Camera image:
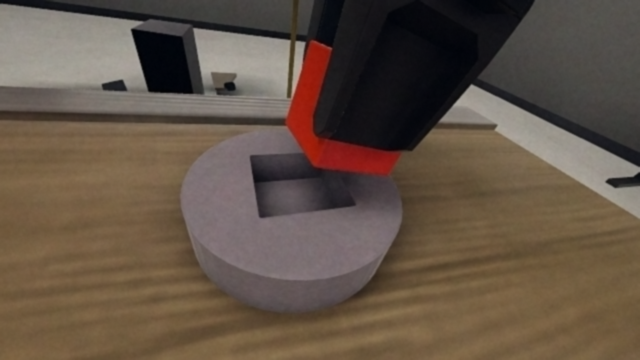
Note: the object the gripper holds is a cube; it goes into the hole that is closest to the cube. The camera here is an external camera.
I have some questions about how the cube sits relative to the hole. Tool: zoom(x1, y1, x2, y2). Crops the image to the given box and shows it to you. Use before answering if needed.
zoom(210, 50, 450, 290)
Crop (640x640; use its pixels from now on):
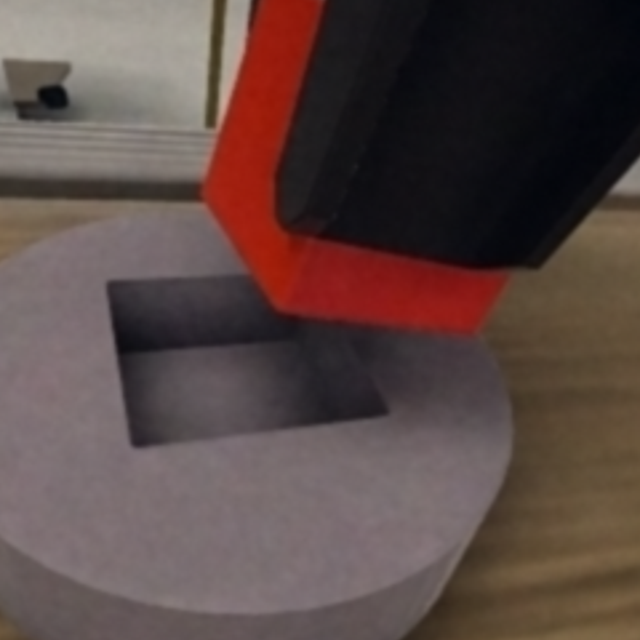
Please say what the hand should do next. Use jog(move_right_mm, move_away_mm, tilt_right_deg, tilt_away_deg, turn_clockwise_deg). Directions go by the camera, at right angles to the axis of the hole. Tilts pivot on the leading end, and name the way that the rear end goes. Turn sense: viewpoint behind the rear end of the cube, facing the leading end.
jog(-10.2, -7.1, -11, -10, 4)
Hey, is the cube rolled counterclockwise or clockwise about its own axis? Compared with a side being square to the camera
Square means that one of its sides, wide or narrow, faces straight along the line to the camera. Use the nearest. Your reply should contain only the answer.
Counterclockwise
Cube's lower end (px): (331, 264)
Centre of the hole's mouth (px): (238, 343)
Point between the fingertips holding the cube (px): (338, 207)
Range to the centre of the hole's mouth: 8.3 cm
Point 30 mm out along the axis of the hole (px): (267, 114)
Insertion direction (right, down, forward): [-0.15, 0.76, 0.63]
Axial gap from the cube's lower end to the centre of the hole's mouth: 9.9 mm
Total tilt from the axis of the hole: 15°
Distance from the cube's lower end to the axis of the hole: 12.4 mm
